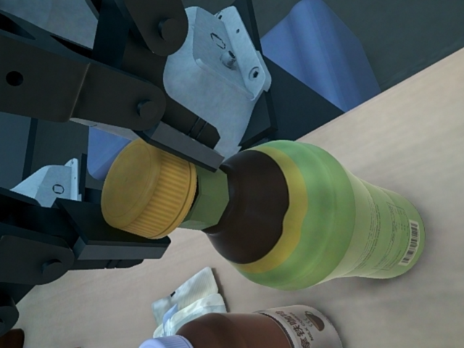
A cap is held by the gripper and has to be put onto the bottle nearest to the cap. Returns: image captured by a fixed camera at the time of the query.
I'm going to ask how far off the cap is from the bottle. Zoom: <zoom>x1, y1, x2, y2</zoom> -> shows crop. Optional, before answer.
<zoom>80, 110, 220, 250</zoom>
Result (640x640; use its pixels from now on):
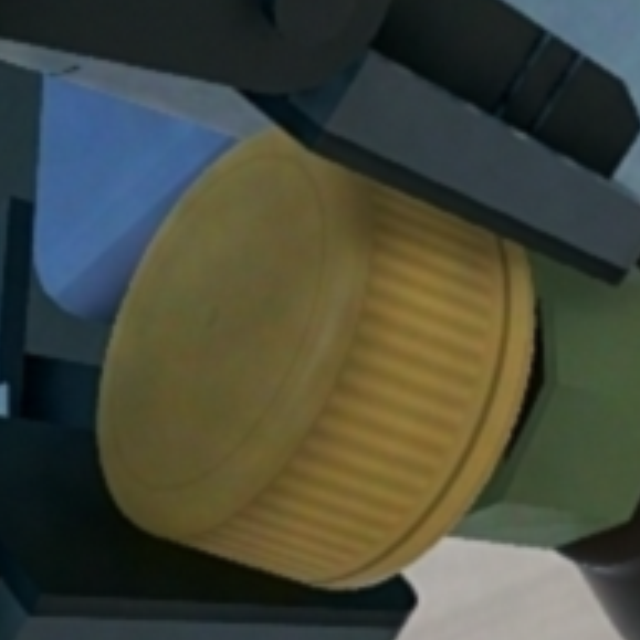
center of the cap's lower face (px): (396, 386)
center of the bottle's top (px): (455, 369)
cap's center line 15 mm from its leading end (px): (229, 322)
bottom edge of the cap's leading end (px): (325, 587)
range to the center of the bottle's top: 12.3 cm
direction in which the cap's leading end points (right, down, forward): [0.64, 0.34, 0.69]
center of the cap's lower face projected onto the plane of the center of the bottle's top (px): (461, 399)
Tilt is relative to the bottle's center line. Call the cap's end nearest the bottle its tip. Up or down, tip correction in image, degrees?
Up 7.9°
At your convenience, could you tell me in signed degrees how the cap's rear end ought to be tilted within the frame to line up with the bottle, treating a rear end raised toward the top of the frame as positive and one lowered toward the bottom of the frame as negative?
-7.9°
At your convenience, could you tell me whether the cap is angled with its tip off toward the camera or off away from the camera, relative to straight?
Away
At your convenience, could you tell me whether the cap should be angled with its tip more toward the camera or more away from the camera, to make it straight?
Toward
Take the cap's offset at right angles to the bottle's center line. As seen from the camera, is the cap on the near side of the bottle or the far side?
near
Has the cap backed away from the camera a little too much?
No
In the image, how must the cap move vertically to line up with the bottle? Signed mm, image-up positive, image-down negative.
+2.3 mm
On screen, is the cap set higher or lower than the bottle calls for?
lower
